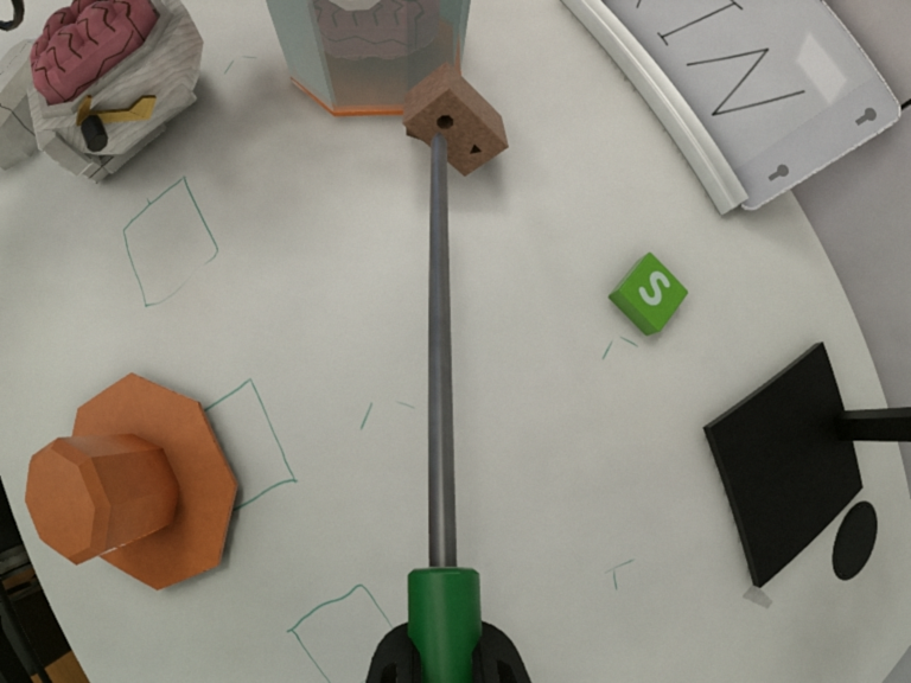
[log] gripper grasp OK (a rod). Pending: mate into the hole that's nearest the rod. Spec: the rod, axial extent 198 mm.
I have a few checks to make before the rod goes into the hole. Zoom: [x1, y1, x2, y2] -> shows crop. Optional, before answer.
[370, 100, 490, 220]
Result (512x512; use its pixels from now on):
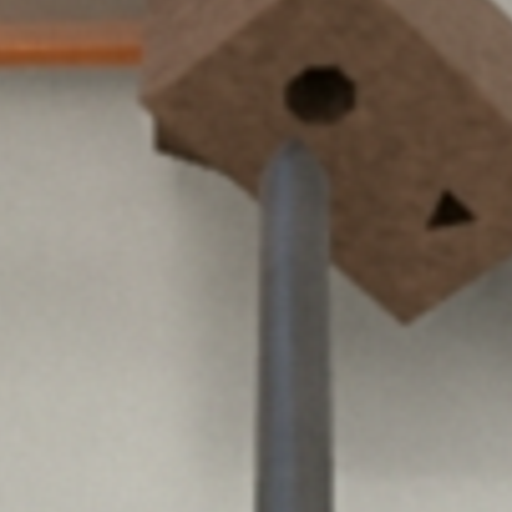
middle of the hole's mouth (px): (321,95)
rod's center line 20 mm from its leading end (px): (293,267)
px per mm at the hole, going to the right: 10.2
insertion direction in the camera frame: [-0.04, -0.86, 0.51]
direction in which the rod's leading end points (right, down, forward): [-0.03, -0.85, 0.52]
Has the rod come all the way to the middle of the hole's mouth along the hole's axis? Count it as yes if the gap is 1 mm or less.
no
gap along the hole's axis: 12.0 mm
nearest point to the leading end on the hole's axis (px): (324,159)
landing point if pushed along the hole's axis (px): (291,82)
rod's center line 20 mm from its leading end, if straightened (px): (298,268)
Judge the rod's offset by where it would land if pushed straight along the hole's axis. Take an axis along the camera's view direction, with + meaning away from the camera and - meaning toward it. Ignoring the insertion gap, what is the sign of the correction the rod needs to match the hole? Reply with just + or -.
+
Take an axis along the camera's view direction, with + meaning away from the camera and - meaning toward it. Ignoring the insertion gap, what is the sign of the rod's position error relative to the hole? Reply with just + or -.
-
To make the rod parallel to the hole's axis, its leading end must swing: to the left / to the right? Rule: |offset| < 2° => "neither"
neither
